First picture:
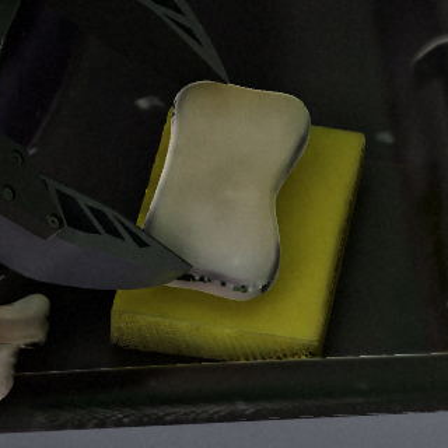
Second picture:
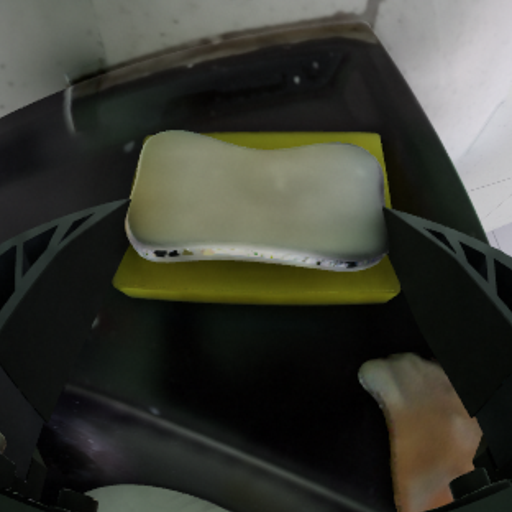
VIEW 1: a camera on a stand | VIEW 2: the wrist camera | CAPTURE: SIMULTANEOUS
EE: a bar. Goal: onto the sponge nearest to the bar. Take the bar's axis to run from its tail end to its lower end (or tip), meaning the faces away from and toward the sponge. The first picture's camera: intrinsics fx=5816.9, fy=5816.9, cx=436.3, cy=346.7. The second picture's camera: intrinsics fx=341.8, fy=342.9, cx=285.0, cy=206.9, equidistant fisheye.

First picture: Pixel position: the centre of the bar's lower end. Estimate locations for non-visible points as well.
(222, 204)
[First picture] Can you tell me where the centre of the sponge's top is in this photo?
(242, 218)
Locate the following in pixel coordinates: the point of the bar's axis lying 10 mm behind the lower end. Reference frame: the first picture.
(224, 185)
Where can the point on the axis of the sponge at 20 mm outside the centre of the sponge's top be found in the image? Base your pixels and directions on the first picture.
(243, 175)
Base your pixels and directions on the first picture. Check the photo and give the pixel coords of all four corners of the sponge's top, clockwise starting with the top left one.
(168, 101), (370, 129), (319, 340), (109, 312)
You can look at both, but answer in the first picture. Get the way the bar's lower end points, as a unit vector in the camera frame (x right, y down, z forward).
[-0.10, 0.63, 0.77]
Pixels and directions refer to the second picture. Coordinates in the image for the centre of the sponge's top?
(254, 203)
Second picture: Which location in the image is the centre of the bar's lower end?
(261, 208)
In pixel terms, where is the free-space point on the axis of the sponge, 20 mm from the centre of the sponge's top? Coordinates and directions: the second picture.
(250, 176)
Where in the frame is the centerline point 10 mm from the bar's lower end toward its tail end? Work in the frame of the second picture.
(263, 192)
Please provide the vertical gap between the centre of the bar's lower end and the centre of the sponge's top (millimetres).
8.9
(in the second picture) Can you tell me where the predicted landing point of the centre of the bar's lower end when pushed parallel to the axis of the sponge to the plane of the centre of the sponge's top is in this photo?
(263, 218)
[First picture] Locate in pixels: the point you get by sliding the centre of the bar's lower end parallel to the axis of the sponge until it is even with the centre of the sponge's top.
(222, 223)
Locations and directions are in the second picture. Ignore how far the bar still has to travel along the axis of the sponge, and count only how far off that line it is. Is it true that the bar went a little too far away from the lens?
No
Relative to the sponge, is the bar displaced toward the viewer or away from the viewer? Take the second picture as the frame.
Toward the viewer
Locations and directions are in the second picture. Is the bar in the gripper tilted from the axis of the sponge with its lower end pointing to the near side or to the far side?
near side
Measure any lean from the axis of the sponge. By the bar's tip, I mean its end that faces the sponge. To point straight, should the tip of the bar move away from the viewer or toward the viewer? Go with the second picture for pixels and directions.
away
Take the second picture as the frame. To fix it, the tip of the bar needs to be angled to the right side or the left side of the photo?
It needs to be angled to the right side.
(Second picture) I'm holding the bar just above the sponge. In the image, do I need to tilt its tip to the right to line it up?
Yes
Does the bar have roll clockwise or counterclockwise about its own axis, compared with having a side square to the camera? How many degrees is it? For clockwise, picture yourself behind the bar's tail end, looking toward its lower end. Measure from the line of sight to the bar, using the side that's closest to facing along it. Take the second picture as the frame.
4.1° counterclockwise
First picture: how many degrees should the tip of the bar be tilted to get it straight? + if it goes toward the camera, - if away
+6.3°
